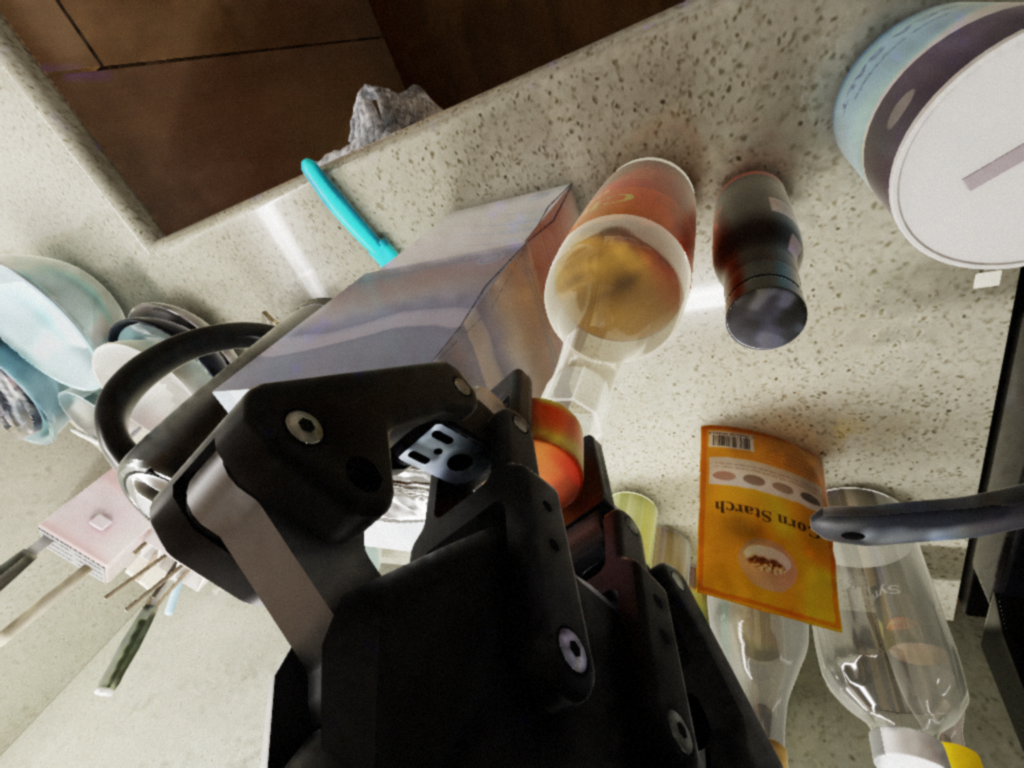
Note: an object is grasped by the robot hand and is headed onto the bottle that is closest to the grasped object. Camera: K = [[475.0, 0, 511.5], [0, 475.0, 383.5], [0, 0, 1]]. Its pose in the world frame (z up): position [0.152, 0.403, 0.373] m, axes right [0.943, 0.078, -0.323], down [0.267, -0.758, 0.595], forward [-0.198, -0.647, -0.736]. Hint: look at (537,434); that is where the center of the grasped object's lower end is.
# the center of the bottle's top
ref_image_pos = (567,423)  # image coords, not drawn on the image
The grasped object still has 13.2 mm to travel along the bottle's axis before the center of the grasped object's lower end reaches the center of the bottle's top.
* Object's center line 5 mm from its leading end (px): (536,443)
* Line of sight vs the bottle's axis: 44.3 degrees
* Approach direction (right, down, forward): [0.32, -0.60, 0.74]
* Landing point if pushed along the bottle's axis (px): (548,410)
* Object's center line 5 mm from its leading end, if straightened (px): (533,444)
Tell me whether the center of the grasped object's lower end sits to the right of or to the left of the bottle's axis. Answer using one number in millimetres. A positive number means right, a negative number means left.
-8.2
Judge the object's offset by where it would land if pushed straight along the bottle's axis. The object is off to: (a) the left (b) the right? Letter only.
a
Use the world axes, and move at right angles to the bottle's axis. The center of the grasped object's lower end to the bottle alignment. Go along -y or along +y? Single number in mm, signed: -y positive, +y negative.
3.9
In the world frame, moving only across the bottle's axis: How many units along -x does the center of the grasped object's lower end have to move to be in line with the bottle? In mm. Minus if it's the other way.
-7.8
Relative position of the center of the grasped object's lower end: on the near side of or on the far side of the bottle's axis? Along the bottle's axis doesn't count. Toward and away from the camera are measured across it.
Near side
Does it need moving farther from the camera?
Yes.
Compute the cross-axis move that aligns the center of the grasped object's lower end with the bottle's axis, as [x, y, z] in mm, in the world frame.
[7.8, -3.9, 0.0]
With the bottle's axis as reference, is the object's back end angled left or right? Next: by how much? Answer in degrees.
8.3 degrees right
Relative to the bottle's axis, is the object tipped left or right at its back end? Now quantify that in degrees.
8.3 degrees right
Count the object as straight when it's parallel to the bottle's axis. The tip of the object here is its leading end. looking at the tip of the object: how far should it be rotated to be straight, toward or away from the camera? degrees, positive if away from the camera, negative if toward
-10.5°
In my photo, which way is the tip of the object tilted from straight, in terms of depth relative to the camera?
Away from the camera
